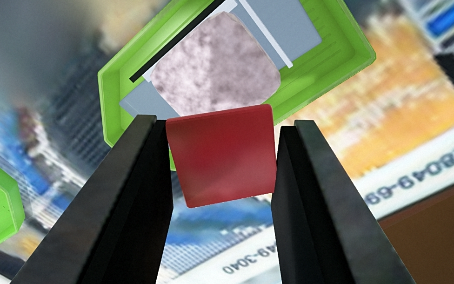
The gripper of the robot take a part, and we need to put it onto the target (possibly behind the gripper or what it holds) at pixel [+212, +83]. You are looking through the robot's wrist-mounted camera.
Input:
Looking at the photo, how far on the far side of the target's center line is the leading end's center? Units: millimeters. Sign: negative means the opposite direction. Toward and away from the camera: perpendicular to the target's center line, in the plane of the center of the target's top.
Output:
0.3

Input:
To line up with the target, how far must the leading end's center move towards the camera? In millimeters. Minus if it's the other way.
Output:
0.3

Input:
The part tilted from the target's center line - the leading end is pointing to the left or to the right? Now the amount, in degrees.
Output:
6° left

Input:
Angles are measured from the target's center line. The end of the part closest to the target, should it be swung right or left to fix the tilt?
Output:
It should be swung right.

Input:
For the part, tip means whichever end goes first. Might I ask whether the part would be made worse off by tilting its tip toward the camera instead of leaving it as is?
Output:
No

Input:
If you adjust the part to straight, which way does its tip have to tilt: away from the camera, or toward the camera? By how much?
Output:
Toward the camera, 3 degrees

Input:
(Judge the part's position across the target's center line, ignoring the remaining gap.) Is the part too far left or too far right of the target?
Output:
right

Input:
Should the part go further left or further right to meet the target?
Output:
left

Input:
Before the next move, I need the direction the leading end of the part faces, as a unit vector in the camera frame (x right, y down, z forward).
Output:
[0.02, -0.53, 0.85]

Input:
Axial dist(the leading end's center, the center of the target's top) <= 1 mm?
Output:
no

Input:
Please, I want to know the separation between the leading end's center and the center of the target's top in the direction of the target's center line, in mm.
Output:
33.9

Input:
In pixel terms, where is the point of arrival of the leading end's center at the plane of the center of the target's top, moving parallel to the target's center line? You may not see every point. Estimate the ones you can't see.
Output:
(241, 95)

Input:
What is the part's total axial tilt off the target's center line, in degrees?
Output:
7
